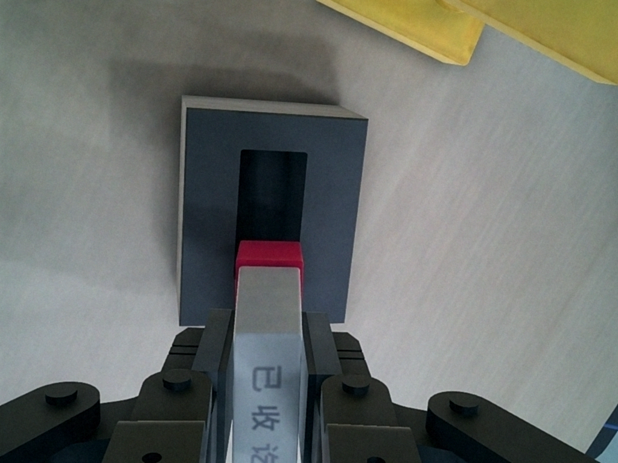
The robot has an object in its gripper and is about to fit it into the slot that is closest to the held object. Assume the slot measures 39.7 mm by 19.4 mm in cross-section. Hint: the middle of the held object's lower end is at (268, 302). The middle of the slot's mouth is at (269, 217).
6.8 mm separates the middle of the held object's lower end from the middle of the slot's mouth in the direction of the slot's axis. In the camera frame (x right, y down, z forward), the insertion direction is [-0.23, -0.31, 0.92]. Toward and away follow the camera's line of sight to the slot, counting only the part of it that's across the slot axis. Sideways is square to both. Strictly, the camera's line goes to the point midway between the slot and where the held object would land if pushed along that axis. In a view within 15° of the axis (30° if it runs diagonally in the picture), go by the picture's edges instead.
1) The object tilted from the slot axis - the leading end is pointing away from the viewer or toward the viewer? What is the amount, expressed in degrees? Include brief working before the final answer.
Leading end at (268, 302)
50 mm back along its center line: (266, 380)
If it were straight, that would be at (306, 395)
The difference has a component of 28.6 px toward the viewer
At about 3.85 px/mm, that's 28.6 / 3.85 = 7.4 mm
Its back end leans asin(7.4 / 50) = 9° that way, so its leading end points away from the viewer
Answer: 9 degrees away
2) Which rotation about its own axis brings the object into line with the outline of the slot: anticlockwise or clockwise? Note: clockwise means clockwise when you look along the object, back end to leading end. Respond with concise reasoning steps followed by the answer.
Across its leading end, its midline runs from (239, 301) to (297, 302)
Matched to the slot, that would run from (239, 300) to (297, 303)
So it's rolled about 2° anticlockwise
Answer: clockwise
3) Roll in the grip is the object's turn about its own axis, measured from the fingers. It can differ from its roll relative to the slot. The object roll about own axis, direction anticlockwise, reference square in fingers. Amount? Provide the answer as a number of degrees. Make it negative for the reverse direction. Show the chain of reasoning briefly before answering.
Across its leading end, its midline runs from (239, 301) to (297, 302)
Square in the fingers, that would run from (239, 301) to (297, 303)
So it's rolled about 1° anticlockwise
Answer: 1
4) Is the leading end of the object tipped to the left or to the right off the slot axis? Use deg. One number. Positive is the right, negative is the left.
7
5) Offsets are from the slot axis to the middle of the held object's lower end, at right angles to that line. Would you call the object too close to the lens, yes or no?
No
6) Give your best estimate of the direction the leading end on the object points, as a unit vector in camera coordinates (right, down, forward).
[-0.05, -0.23, 0.97]
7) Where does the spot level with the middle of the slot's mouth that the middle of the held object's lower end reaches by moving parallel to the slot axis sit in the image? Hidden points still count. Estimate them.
(264, 292)
